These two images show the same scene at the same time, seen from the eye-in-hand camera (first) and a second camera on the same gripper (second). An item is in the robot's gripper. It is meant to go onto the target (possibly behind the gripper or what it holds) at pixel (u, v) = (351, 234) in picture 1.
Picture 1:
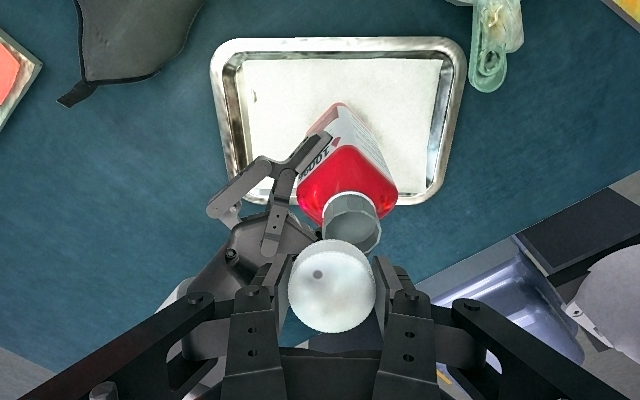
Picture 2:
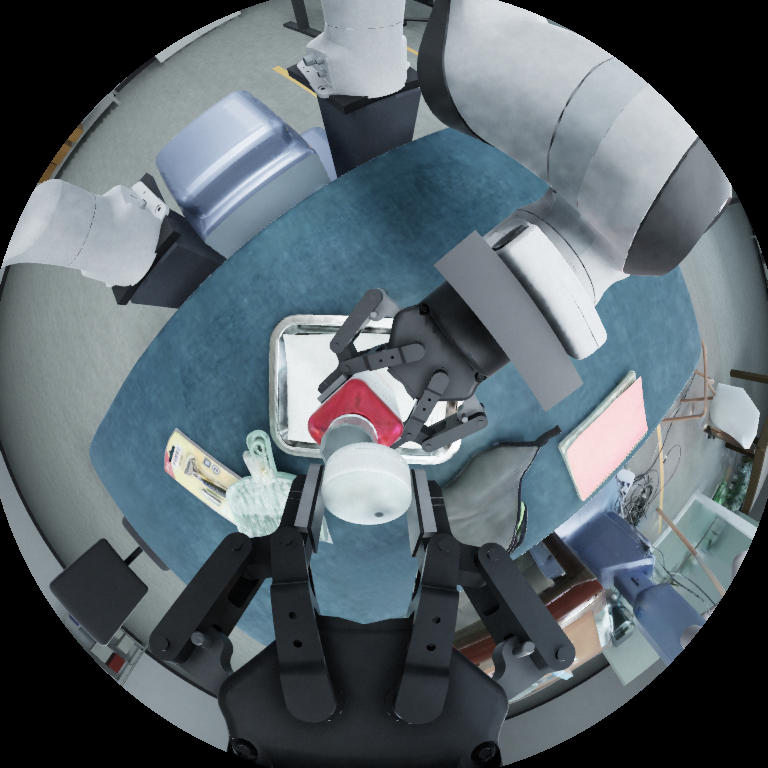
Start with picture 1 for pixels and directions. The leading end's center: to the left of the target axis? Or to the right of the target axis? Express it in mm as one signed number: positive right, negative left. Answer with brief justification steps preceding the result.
Leading end at (331, 277), target at (351, 234)
Gap along the axis ≈ 32.4 mm
Pushed straight on, it lands at (330, 237)
Its miss has a component of 21.0 px left
Scale that way ≈ 1.68 px/mm
Offset = 21.0 / 1.68 = 12.5 mm
=> -12.5
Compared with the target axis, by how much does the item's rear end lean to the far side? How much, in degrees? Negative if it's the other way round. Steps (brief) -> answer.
Leading end at (331, 277)
10 mm back along its center line: (331, 286)
If it were straight, that would be at (331, 292)
The difference has a component of 5.0 px to the near side
At about 1.49 px/mm, that's 5.0 / 1.49 = 3.4 mm
Its rear end leans asin(3.4 / 10) = 20° that way, so its leading end points to the far side
=> -20
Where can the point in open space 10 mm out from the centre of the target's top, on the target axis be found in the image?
(352, 245)
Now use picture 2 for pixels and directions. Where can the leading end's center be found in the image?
(367, 473)
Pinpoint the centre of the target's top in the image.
(348, 451)
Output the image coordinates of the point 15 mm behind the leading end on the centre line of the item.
(366, 497)
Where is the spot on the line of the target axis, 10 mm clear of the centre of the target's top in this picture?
(346, 457)
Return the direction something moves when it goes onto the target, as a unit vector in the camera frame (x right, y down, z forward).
[-0.02, -0.15, 0.99]
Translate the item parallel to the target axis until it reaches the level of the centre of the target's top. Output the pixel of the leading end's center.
(369, 448)
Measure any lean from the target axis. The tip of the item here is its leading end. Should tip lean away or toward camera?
away
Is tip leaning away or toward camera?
toward
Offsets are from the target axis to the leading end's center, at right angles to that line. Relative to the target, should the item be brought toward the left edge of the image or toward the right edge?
It should be brought toward the left edge.
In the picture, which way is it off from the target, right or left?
right
